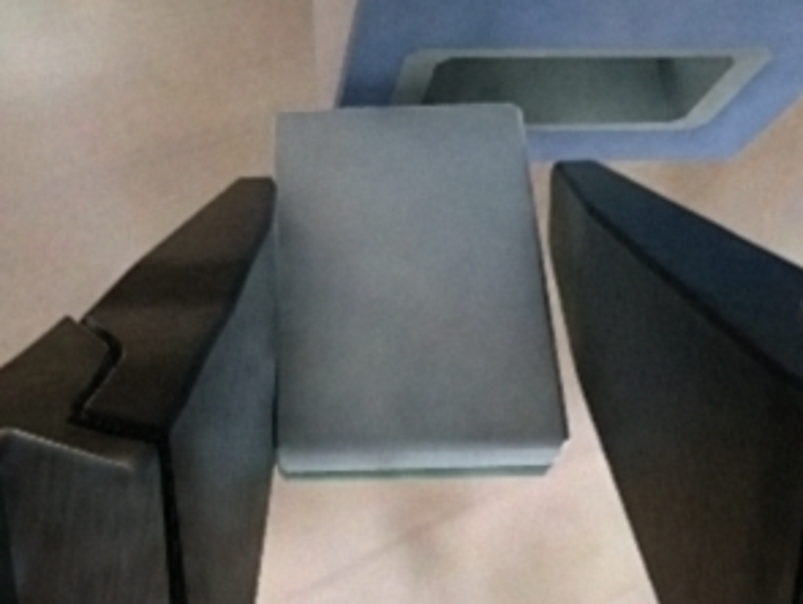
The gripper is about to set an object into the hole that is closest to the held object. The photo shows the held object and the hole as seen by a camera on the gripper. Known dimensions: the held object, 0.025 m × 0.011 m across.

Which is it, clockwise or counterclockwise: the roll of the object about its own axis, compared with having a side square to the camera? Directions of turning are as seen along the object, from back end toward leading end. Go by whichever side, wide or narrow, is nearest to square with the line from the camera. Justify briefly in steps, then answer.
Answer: Across its leading end, its midline runs from [274, 133] to [514, 126]
Square to the camera, that would run from [275, 137] to [515, 121]
So it's rolled about 4° clockwise
=> clockwise
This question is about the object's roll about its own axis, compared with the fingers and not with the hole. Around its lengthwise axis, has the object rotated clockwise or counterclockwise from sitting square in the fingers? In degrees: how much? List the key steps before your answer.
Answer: Across its leading end, its midline runs from [274, 133] to [514, 126]
Square in the fingers, that would run from [274, 132] to [514, 126]
So it's rolled about 0°
=> 0°
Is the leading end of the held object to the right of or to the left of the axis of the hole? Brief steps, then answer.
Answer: Leading end at [394, 129], hole at [568, 92]
Gap along the axis ≈ 2.7 mm
Pushed straight in, it lands at [392, 106]
Its miss has a component of 176.3 px left
Scale that way ≈ 9.63 px/mm
Offset = 176.3 / 9.63 = 18.3 mm
=> left
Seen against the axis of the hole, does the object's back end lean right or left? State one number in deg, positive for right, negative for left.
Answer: 0
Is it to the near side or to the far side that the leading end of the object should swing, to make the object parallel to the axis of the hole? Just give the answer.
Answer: near side
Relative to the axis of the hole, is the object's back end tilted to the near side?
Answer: yes
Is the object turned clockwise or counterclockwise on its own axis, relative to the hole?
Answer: counterclockwise
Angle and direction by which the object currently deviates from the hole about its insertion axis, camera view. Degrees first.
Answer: 5° counterclockwise
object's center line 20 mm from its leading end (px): [407, 312]
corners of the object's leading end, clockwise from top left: [271, 105], [521, 97], [507, 152], [277, 159]
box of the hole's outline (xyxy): [412, 55, 742, 125]
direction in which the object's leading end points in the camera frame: [-0.02, -0.83, 0.56]
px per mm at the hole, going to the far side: 3.9
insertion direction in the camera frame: [-0.04, -0.89, 0.45]
